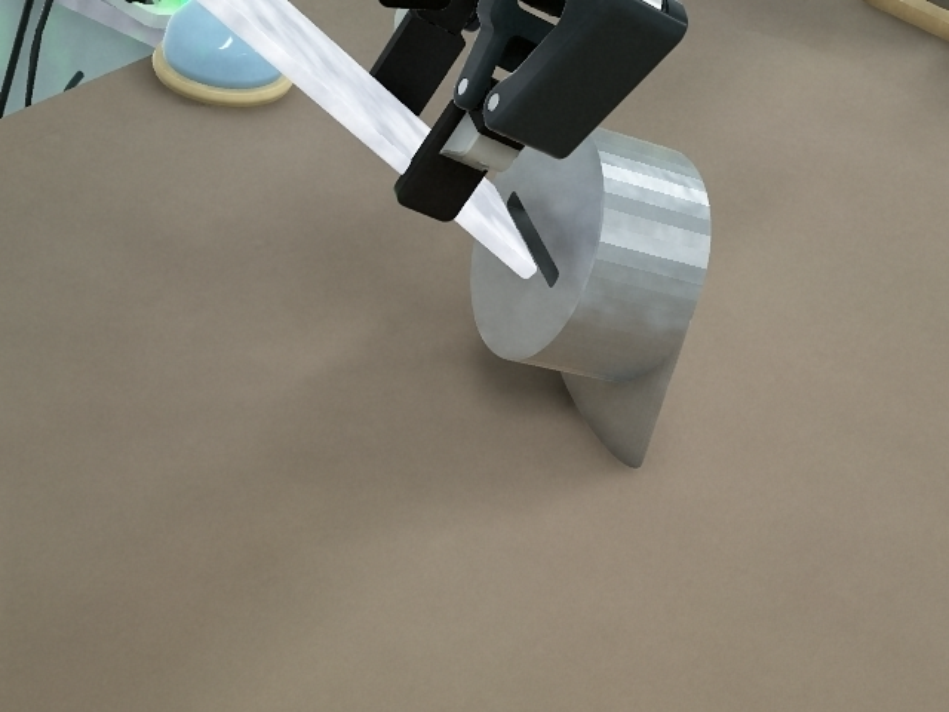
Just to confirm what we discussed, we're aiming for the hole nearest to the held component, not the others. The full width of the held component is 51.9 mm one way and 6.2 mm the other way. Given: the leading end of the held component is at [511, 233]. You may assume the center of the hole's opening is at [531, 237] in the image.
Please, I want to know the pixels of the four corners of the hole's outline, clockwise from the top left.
[513, 188], [560, 274], [551, 290], [505, 204]
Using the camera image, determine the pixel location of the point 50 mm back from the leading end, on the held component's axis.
[418, 151]
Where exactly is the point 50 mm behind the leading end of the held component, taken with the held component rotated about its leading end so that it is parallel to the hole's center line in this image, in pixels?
[381, 200]
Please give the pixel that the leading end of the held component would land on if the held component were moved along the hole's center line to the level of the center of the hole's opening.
[531, 238]
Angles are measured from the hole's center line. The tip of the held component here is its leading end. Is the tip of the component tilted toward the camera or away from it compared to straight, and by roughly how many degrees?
Away from the camera, 12°
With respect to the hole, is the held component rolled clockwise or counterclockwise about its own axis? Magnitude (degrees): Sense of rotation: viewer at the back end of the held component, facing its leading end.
0 degrees
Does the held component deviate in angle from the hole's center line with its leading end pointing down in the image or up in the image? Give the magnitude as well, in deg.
down, 21 degrees
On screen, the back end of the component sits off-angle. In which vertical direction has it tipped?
Up
